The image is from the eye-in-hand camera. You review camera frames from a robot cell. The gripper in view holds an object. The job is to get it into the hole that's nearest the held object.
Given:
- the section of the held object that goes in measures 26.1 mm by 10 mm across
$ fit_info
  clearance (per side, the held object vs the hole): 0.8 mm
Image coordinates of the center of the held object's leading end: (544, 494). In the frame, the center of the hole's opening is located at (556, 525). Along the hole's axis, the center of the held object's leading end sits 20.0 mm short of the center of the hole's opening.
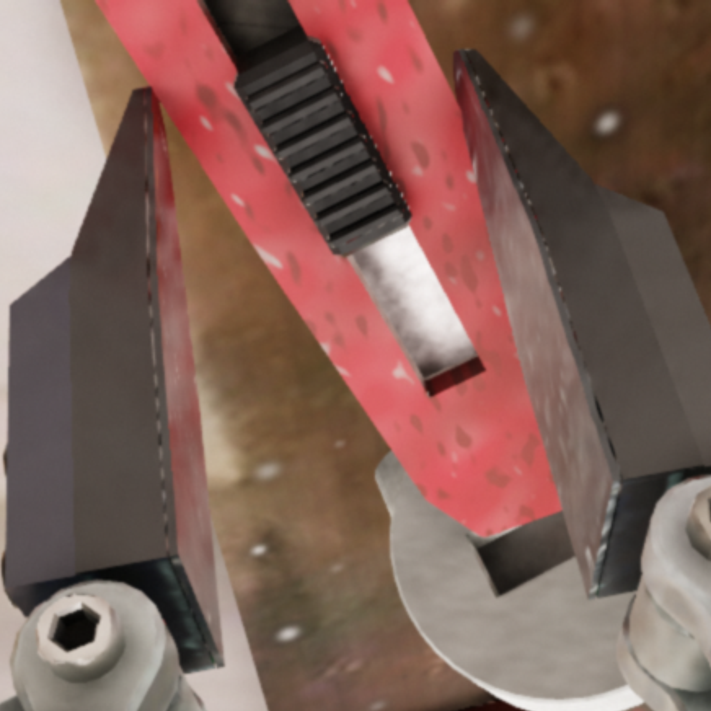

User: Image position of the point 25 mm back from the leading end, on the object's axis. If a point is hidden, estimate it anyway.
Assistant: (477, 369)
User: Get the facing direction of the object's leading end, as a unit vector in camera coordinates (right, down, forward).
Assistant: [0.38, 0.70, 0.60]
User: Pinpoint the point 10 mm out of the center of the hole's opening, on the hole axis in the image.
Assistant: (549, 510)
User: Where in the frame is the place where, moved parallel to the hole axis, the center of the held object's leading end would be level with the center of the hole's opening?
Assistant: (559, 526)
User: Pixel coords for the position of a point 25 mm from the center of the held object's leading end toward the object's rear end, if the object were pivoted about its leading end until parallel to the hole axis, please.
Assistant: (520, 441)
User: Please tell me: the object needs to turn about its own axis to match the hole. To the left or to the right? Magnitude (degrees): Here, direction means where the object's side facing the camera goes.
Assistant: 5 degrees right
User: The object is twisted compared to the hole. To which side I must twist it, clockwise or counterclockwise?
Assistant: Counterclockwise
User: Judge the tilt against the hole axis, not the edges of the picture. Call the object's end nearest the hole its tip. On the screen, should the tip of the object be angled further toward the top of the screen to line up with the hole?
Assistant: Yes
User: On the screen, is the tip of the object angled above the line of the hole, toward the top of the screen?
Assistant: No
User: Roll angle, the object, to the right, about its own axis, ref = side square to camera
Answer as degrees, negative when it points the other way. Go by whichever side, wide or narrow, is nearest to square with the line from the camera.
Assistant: -5
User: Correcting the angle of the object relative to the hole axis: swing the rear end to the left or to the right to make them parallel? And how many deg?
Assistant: 14 degrees right
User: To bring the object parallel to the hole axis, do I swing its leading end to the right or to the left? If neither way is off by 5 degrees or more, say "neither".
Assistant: Left
